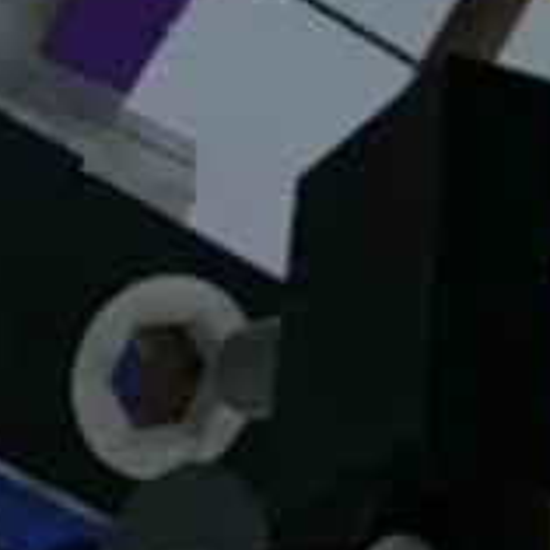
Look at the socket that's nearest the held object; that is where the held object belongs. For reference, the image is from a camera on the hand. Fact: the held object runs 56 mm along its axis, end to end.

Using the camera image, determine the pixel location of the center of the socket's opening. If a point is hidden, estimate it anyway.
(167, 376)
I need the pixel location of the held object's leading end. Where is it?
(230, 372)
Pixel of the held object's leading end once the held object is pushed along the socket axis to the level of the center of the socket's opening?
(208, 369)
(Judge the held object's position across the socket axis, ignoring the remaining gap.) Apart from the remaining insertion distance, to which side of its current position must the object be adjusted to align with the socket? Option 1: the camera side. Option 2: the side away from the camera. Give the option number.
1
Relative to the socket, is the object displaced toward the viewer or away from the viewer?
Away from the viewer
